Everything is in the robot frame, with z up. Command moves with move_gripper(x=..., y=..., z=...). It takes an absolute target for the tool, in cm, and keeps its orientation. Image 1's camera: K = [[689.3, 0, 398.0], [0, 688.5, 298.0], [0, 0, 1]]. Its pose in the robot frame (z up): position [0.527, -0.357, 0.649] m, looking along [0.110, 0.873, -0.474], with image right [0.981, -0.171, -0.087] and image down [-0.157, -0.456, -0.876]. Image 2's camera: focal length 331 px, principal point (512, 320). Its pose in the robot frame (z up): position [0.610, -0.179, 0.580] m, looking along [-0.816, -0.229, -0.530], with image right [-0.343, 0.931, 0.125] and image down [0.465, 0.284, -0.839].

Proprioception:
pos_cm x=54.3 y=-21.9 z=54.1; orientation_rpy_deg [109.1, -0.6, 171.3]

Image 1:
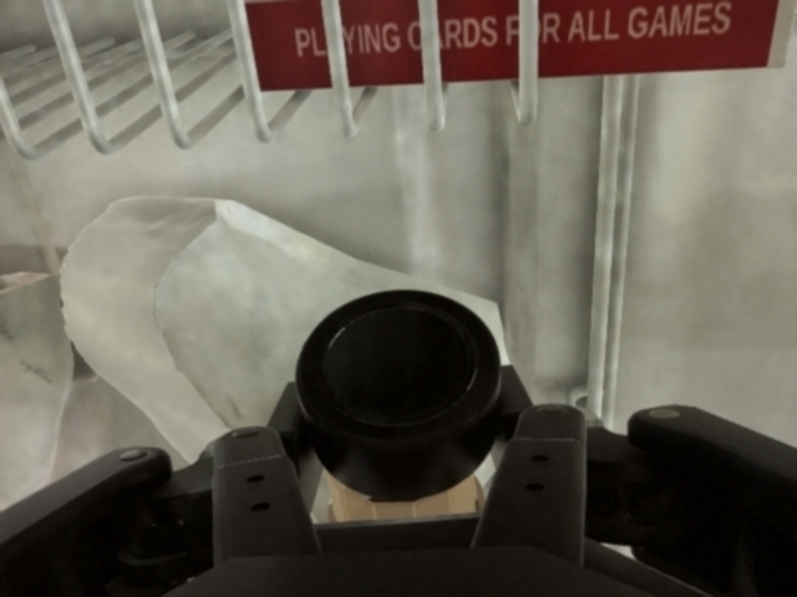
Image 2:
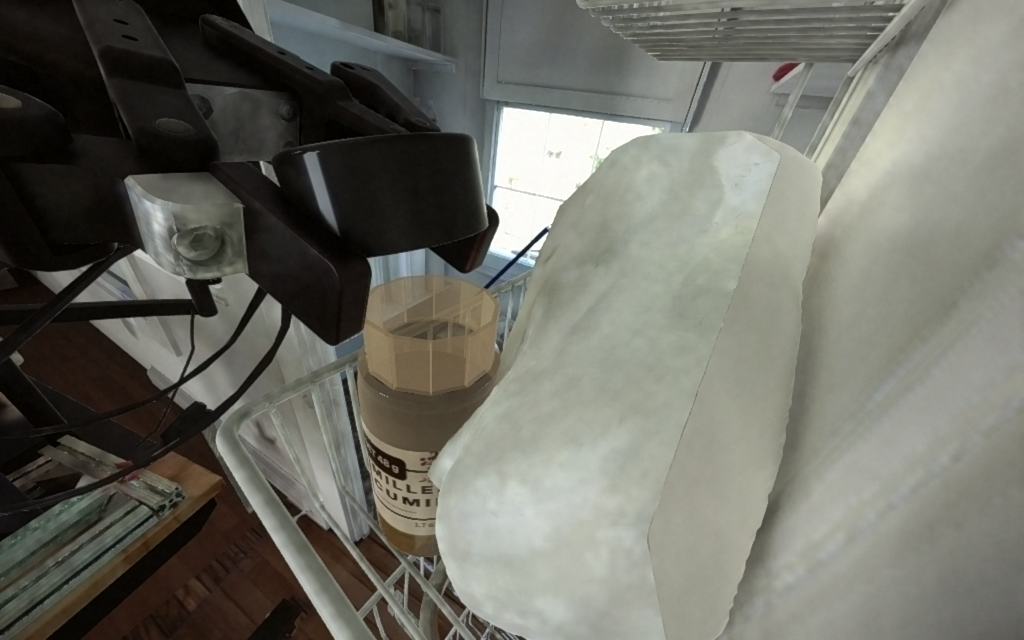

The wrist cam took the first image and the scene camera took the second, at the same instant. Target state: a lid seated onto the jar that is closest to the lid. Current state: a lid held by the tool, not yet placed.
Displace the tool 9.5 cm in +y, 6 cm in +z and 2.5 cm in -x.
move_gripper(x=51.8, y=-12.4, z=60.1)
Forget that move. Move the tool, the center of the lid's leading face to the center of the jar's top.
move_gripper(x=54.2, y=-21.1, z=52.4)
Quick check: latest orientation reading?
[109.1, -0.6, 171.3]
